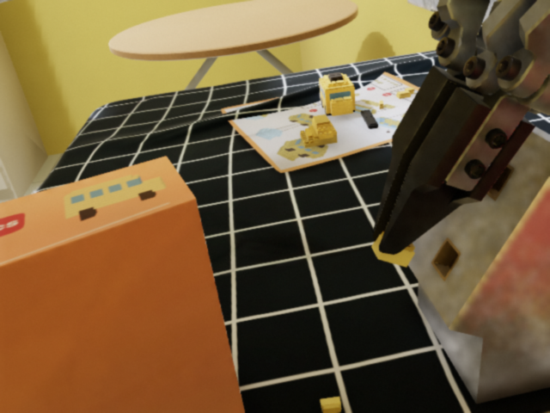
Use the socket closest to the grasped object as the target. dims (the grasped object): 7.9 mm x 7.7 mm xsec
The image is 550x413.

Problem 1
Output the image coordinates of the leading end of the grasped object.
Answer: [407, 252]

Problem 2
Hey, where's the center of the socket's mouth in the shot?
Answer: [445, 258]

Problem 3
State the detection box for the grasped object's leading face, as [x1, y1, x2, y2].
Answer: [398, 237, 417, 267]

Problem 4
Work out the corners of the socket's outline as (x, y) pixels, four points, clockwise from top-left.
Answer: [446, 240], [459, 255], [444, 277], [433, 262]

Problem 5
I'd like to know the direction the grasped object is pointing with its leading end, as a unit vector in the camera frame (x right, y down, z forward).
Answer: [0.92, 0.27, 0.28]

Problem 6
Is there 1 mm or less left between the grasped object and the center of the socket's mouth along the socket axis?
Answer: no

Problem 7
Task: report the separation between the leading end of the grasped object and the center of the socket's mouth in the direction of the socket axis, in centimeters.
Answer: 1.64

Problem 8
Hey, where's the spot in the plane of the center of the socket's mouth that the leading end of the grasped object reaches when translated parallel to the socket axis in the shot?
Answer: [446, 263]

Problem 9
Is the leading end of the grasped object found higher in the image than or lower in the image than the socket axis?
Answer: lower

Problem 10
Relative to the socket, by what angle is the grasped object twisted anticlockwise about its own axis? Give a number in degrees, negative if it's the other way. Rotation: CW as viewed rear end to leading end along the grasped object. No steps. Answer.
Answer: 0

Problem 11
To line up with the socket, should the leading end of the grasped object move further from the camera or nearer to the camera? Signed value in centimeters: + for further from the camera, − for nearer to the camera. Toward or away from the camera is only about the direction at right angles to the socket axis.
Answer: 0.10

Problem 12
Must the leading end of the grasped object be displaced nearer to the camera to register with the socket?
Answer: no

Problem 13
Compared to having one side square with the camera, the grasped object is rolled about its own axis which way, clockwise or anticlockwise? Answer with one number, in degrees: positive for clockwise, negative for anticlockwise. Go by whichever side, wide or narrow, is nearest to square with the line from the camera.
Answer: 25

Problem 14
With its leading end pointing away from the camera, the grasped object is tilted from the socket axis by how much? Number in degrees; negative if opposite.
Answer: 0

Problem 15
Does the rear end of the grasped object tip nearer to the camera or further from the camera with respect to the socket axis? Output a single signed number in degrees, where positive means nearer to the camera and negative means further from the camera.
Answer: 0

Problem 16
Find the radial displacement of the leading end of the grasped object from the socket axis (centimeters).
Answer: 0.18
